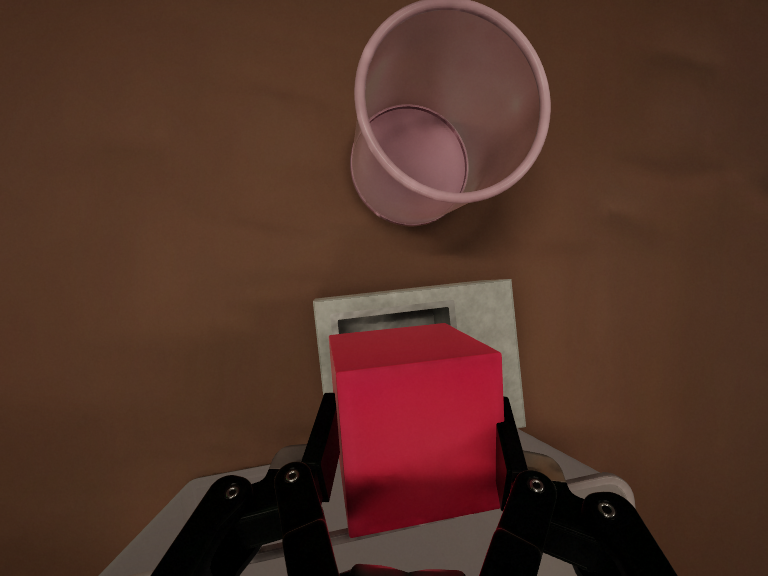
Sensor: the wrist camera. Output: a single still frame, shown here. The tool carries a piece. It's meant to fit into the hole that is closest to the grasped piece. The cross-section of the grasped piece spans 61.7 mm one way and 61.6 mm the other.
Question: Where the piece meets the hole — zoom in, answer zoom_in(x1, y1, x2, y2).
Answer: zoom_in(230, 200, 530, 500)
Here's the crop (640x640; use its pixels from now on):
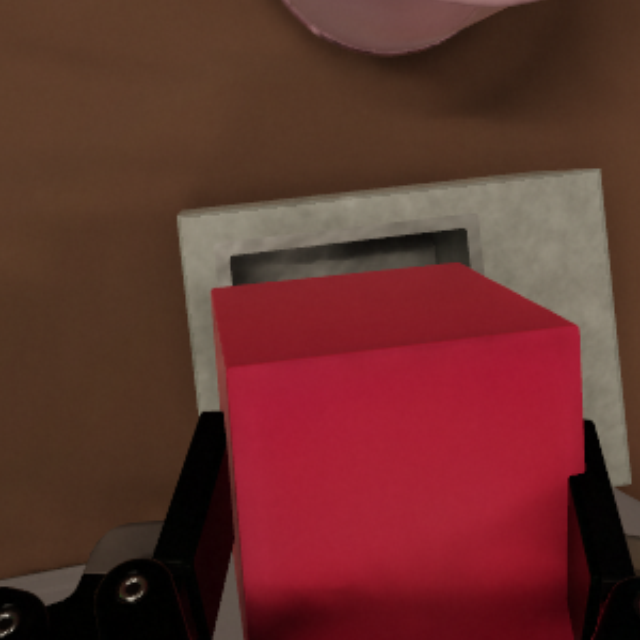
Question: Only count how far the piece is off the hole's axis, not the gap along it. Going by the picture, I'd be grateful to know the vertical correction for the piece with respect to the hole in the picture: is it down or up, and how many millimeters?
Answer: Up, 5 mm
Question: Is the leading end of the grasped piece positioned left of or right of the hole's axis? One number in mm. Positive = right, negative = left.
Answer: -7
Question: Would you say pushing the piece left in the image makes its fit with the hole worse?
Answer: Yes
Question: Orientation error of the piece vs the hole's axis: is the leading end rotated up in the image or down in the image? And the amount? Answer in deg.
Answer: Up, 5 degrees
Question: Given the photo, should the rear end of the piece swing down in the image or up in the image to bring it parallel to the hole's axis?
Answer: Up
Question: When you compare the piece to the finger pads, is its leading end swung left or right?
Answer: Left
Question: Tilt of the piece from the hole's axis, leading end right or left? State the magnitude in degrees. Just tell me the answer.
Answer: Left, 2 degrees
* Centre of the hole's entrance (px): [363, 361]
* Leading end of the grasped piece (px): [346, 397]
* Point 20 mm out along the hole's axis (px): [378, 379]
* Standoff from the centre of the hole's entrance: 17 mm
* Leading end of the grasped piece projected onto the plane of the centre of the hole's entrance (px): [335, 381]
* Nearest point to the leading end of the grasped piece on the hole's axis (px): [376, 376]
